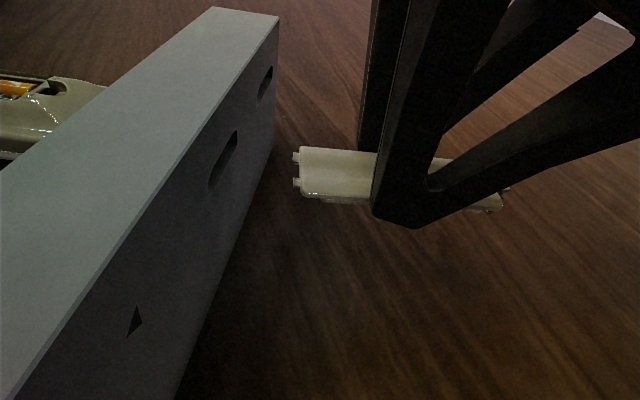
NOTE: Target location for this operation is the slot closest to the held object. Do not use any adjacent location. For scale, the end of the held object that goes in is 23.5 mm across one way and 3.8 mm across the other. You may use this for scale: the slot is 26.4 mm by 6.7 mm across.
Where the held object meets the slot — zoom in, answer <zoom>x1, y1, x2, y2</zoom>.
<zoom>150, 10, 420, 280</zoom>
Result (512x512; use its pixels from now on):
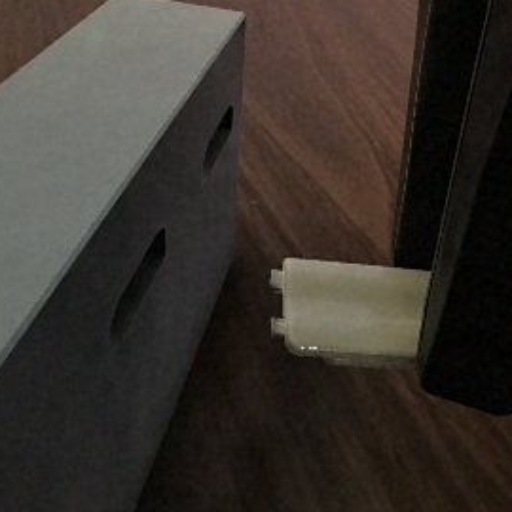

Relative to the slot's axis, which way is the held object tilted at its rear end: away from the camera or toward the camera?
away

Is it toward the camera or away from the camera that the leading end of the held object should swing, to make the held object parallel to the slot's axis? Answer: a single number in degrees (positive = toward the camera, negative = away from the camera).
-8.4
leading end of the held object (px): (271, 302)
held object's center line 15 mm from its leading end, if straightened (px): (373, 319)
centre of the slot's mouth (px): (140, 282)

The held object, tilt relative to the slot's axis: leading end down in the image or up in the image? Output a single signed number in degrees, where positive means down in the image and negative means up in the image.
4.5

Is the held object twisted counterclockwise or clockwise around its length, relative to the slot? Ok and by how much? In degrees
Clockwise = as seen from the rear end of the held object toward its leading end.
2.3° clockwise

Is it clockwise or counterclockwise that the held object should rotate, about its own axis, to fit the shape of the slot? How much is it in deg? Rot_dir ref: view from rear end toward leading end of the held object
2.3° counterclockwise

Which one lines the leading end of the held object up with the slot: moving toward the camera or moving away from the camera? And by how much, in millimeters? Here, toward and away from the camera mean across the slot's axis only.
0.2 mm toward
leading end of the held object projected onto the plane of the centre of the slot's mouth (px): (141, 281)

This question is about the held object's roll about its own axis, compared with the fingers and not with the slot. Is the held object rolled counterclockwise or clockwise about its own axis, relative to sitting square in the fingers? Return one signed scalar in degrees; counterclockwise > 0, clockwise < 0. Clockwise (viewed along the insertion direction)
-2.0

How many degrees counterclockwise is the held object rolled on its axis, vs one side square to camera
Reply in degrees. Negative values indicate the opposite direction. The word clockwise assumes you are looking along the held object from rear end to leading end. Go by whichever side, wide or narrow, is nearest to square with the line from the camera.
33.4
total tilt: 9.5°
